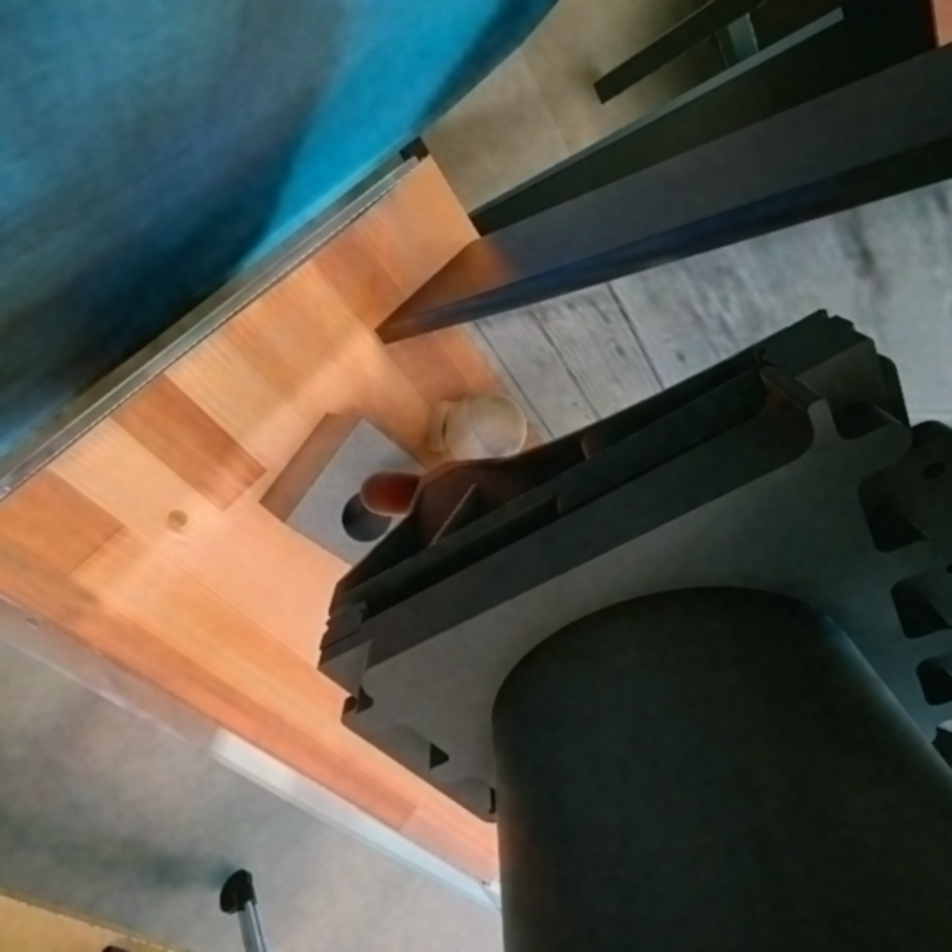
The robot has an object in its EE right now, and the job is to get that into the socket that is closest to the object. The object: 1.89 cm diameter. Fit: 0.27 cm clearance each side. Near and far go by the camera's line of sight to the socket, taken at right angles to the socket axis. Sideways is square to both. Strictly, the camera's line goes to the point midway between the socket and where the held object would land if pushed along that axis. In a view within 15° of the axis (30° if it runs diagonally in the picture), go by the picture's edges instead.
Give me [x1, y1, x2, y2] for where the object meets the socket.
[240, 390, 430, 580]
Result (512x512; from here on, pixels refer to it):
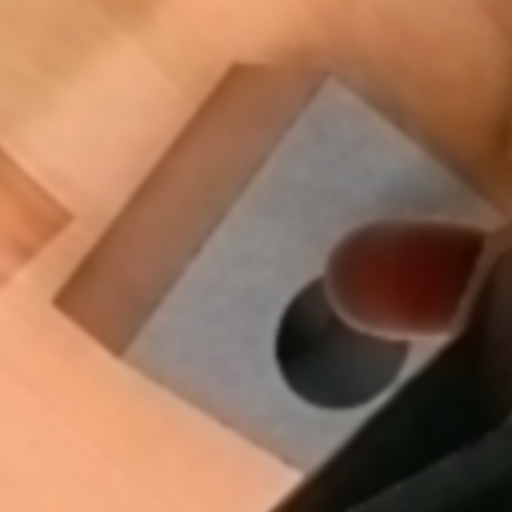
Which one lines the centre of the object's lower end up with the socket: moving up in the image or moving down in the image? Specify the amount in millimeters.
Down, 11 mm
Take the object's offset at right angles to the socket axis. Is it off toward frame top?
Yes
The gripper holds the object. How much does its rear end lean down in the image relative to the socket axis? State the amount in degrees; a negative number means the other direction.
-9
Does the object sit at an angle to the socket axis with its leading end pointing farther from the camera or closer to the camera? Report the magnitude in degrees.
0°
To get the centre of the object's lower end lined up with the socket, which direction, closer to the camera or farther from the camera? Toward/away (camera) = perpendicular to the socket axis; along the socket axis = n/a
Farther
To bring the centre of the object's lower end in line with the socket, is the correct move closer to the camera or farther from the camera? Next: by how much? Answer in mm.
Farther, 7 mm
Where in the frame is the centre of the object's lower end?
(371, 277)
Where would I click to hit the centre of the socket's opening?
(345, 340)
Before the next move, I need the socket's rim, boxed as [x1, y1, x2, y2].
[275, 270, 410, 410]
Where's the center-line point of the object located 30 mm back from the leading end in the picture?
(465, 279)
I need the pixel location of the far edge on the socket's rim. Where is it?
(403, 365)
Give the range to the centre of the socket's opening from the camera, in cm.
24.7 cm
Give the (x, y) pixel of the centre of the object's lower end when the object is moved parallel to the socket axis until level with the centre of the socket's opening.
(336, 263)
